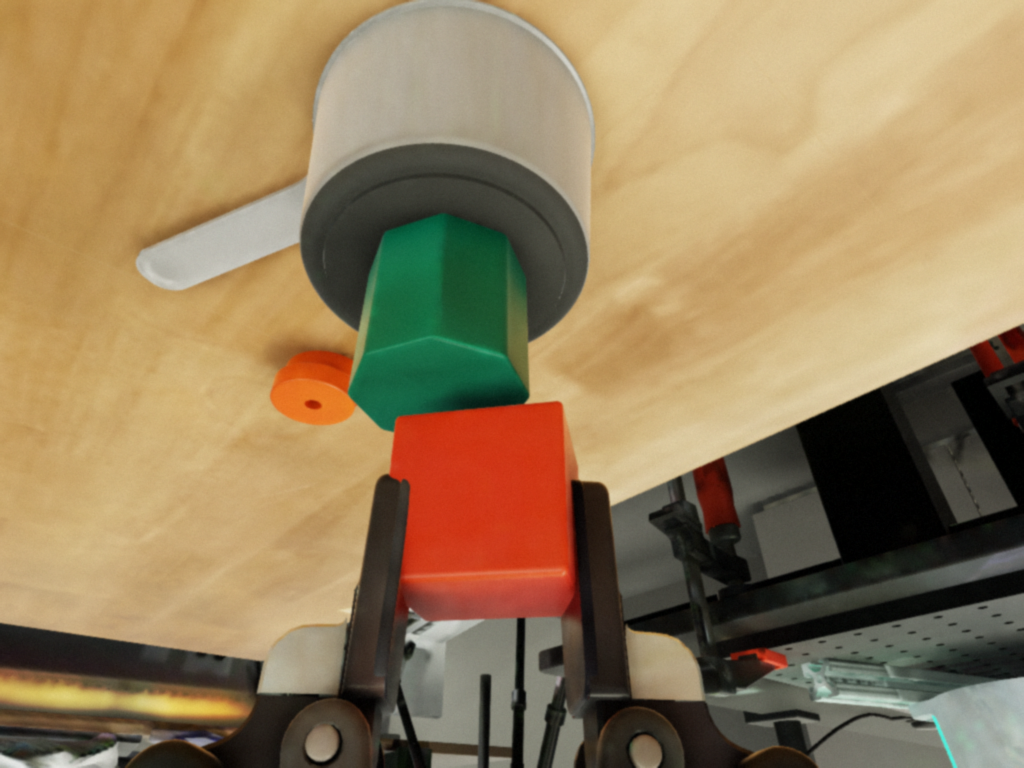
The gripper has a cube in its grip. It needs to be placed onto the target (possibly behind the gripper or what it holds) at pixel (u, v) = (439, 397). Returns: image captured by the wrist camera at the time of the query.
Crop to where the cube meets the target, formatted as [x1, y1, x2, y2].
[230, 260, 710, 740]
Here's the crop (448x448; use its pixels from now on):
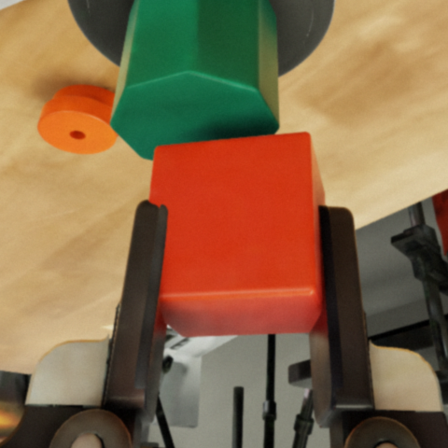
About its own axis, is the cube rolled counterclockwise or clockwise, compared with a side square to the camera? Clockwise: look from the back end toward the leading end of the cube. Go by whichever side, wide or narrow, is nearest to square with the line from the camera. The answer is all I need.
counterclockwise
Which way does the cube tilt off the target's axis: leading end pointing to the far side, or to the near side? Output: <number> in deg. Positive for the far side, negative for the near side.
-2
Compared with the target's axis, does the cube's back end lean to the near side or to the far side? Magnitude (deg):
2° to the far side
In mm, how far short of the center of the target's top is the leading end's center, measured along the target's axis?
10.8 mm
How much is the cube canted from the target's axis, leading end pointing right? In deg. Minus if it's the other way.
1
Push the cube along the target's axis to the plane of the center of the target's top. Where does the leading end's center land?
(245, 129)
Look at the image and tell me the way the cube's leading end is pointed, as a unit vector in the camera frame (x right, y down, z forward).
[0.01, -0.83, 0.56]
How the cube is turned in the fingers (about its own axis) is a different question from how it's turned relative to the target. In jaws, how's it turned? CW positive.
-15°
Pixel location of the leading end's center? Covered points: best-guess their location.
(244, 168)
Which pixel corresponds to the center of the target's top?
(195, 128)
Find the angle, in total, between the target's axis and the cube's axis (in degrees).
2
